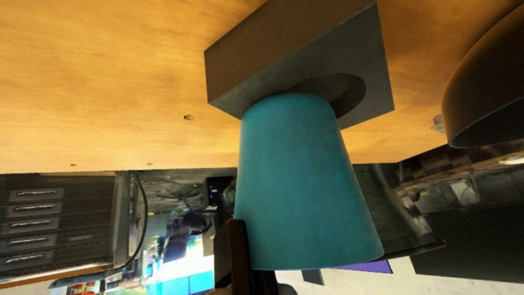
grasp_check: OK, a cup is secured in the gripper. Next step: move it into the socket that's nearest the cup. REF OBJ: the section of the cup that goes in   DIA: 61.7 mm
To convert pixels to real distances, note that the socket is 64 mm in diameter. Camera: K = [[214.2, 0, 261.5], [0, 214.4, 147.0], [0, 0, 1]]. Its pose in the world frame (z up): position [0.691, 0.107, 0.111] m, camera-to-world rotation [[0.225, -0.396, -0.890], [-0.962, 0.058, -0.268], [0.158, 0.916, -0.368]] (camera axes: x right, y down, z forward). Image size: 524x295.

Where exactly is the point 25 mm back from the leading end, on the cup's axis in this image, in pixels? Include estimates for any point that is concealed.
(289, 150)
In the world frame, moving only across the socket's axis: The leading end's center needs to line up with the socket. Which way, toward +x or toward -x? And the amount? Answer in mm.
4.7 mm +x
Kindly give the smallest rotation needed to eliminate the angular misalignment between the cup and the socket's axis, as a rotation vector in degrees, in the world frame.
[4, 4, 0]
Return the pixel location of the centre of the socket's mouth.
(316, 106)
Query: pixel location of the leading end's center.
(285, 114)
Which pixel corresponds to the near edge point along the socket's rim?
(312, 77)
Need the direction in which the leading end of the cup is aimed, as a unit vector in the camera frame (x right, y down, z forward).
[-0.08, -0.94, 0.33]
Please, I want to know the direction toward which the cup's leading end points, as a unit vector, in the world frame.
[0.07, -0.07, -1.00]
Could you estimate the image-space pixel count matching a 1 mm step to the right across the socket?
1.5
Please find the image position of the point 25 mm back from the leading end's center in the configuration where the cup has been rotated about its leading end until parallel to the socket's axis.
(293, 149)
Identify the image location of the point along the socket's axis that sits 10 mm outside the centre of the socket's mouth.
(319, 119)
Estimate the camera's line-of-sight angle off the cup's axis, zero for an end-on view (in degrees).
63
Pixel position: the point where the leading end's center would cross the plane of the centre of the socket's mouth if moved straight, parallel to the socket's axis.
(284, 110)
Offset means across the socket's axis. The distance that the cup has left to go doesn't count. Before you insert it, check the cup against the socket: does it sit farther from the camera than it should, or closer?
Closer
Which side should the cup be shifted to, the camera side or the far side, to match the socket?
The far side, 6.5 mm.
